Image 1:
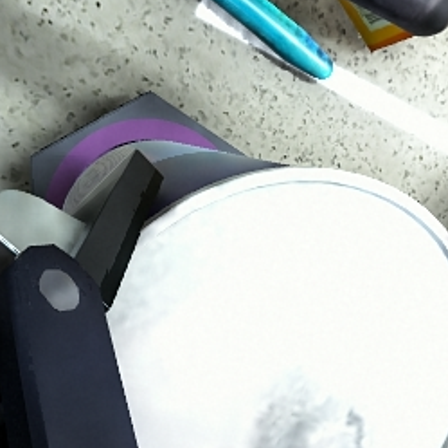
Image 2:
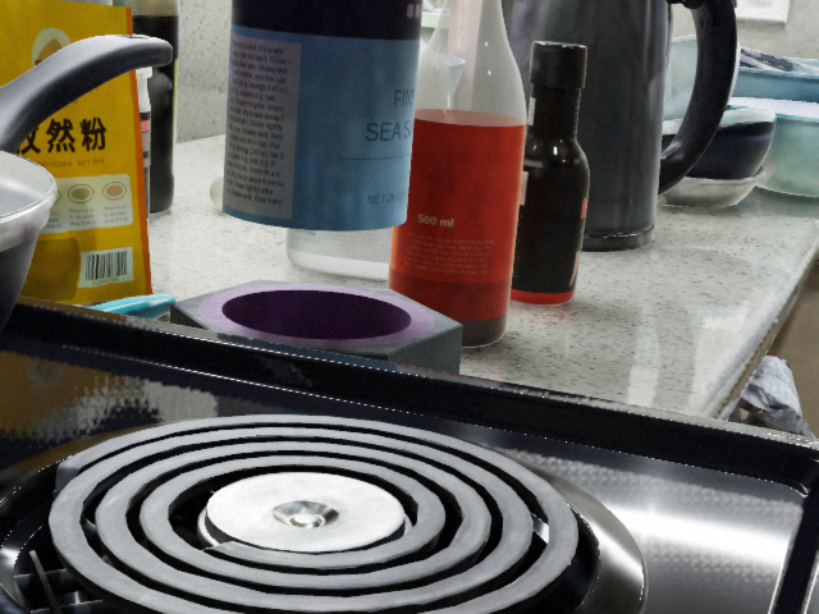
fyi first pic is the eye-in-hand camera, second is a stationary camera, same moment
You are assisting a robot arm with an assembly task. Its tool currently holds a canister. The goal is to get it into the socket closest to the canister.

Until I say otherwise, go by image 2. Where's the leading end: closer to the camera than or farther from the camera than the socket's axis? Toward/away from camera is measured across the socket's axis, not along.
closer
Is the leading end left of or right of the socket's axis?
left
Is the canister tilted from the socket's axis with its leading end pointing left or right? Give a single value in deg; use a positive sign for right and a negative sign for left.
0.3
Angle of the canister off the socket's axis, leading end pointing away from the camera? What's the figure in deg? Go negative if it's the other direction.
-0.6
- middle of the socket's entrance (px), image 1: (149, 224)
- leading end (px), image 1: (156, 237)
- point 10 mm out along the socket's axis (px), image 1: (151, 227)
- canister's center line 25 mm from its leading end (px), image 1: (167, 250)
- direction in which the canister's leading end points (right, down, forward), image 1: [-0.26, -0.25, 0.93]
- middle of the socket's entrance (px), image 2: (317, 313)
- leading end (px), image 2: (314, 212)
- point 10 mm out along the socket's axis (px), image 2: (318, 292)
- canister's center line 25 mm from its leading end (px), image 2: (317, 158)
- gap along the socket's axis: 0.0482 m
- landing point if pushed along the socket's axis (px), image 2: (308, 314)
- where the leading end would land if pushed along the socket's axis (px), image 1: (141, 217)
